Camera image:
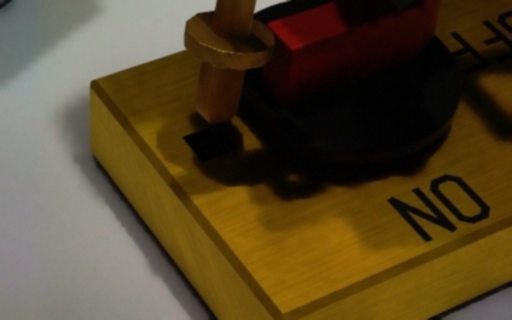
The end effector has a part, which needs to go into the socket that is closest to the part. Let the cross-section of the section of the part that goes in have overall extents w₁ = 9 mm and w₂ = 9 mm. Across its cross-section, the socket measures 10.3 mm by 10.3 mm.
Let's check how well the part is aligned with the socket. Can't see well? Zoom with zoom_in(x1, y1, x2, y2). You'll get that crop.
zoom_in(100, 0, 340, 240)
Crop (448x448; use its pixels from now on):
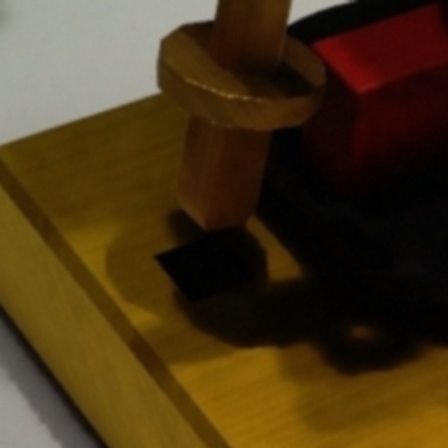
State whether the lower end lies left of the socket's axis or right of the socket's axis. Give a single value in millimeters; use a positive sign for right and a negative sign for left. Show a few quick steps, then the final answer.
Lower end at (213, 217), socket at (205, 267)
Gap along the axis ≈ 11.8 mm
Pushed straight in, it lands at (209, 274)
Its miss has a component of 4.6 px right
Scale that way ≈ 6.53 px/mm
Offset = 4.6 / 6.53 = 0.7 mm
So: 0.7
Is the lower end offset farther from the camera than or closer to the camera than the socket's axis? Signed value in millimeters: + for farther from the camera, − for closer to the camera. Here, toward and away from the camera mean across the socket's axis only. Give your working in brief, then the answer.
Lower end at (213, 217), socket at (205, 267)
Gap along the axis ≈ 11.8 mm
Pushed straight in, it lands at (209, 274)
Its miss has a component of 7.1 px closer to the camera
Scale that way ≈ 4.42 px/mm
Offset = 7.1 / 4.42 = 1.6 mm
So: -1.6
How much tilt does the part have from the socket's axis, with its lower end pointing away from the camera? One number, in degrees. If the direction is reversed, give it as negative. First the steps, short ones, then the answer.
If it were straight, the part would be seen about 48° from end-on
It's seen about 60° from end-on
Its upper end leans 60 - 48 = 12° farther from the camera, so its lower end points closer to the camera
So: -12
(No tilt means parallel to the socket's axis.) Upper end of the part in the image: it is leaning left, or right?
right
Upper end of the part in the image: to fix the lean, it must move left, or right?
left
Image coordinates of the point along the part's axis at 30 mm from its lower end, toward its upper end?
(247, 40)
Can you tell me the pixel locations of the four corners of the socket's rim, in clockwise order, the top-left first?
(157, 257), (217, 235), (252, 277), (192, 299)
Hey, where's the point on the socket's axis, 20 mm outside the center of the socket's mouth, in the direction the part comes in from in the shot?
(211, 168)
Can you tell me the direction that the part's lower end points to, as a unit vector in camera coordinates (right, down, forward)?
[-0.18, 0.83, 0.52]
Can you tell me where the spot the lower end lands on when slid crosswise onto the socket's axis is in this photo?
(208, 209)
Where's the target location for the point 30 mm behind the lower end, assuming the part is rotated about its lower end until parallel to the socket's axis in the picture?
(223, 59)
